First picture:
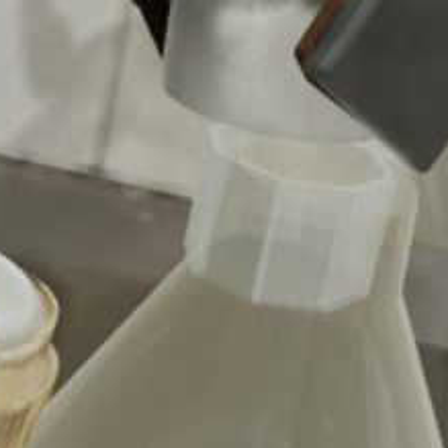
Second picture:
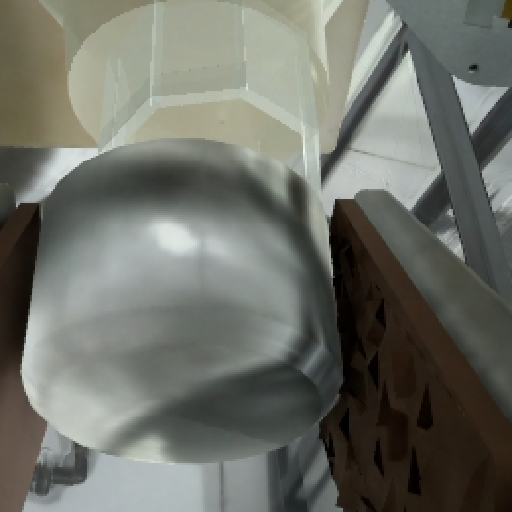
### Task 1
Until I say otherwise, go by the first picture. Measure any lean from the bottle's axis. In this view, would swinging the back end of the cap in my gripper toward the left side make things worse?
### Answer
Yes
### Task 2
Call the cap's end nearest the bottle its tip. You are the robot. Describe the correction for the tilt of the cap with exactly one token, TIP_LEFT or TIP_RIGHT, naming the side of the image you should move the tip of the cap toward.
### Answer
TIP_LEFT
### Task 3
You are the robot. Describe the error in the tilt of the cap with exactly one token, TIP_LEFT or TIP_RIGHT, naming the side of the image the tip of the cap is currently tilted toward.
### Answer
TIP_RIGHT
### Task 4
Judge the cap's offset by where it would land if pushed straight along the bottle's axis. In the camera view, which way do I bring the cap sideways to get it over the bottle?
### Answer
To the right
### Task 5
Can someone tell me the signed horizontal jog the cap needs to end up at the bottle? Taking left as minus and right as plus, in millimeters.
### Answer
+4 mm
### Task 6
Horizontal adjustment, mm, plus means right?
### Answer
4 mm
